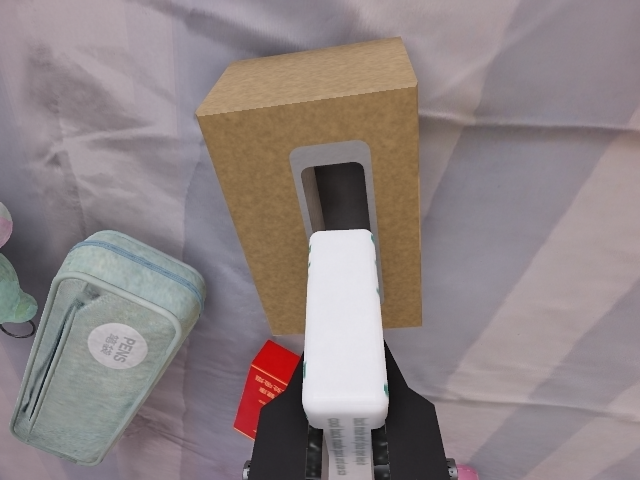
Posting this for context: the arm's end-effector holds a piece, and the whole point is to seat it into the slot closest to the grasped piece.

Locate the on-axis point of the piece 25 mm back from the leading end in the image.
[346, 357]
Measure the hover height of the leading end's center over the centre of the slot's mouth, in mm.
20.6 mm
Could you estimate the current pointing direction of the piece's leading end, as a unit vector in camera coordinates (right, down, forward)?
[0.02, -0.73, 0.68]
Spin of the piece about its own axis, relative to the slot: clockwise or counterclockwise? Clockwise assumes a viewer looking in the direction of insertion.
clockwise
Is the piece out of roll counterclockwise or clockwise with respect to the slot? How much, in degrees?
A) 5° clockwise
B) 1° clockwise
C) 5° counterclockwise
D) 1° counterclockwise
A
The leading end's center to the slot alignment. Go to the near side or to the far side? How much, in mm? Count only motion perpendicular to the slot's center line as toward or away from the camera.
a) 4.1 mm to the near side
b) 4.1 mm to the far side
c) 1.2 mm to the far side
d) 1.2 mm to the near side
a
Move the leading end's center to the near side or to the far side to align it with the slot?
near side
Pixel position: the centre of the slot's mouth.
[342, 238]
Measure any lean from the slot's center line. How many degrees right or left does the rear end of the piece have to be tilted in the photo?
2° left.
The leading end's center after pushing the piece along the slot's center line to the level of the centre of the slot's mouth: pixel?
[345, 246]
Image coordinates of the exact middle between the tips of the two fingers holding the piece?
[346, 329]
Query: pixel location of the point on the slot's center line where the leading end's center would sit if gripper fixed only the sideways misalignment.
[341, 277]
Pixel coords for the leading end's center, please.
[345, 287]
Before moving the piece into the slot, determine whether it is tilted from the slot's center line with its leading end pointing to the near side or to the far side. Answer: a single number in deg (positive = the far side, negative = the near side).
-9
